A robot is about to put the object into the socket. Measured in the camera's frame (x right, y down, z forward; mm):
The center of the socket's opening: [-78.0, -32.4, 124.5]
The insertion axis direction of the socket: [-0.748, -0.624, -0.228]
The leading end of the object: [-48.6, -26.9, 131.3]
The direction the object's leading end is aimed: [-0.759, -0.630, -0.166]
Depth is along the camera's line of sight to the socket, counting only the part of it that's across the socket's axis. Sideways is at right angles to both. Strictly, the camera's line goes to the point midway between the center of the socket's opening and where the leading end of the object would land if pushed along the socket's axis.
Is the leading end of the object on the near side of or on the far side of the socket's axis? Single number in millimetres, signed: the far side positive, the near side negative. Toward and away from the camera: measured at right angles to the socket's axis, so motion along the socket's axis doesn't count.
-1
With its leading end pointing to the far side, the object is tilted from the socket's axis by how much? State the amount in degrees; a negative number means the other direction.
3.6
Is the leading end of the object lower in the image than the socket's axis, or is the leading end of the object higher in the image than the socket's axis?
higher
